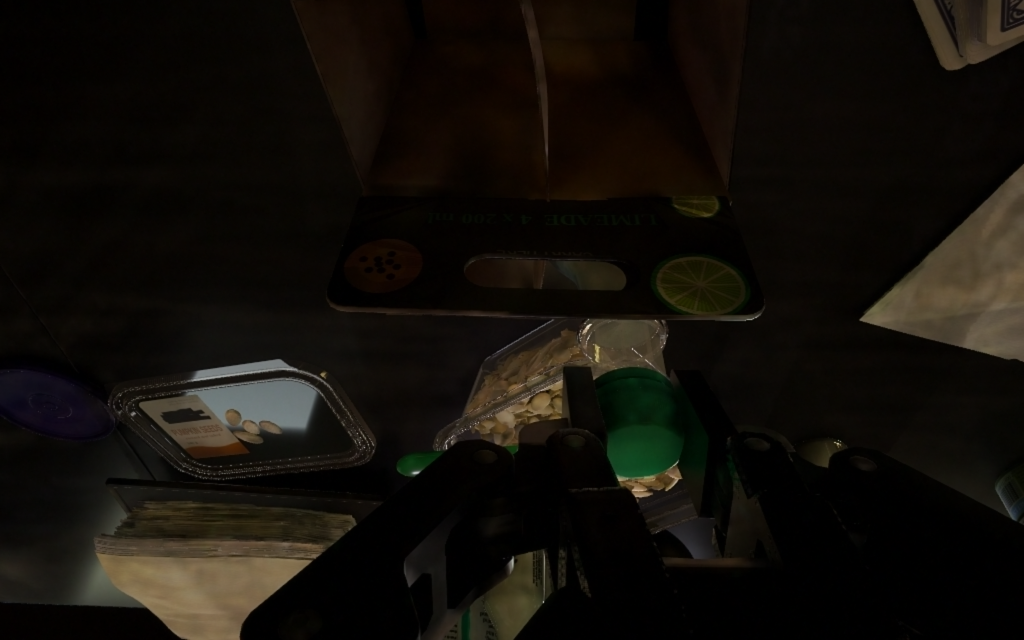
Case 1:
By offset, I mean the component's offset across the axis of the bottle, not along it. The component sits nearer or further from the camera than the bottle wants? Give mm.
Further, 1.9 mm.
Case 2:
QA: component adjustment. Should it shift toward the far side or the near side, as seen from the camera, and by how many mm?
Near side, 1.9 mm
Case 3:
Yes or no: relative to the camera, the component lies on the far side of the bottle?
Yes
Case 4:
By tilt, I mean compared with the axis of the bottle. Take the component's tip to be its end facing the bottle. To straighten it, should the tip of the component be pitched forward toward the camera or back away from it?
The tip should be pitched forward toward the camera.
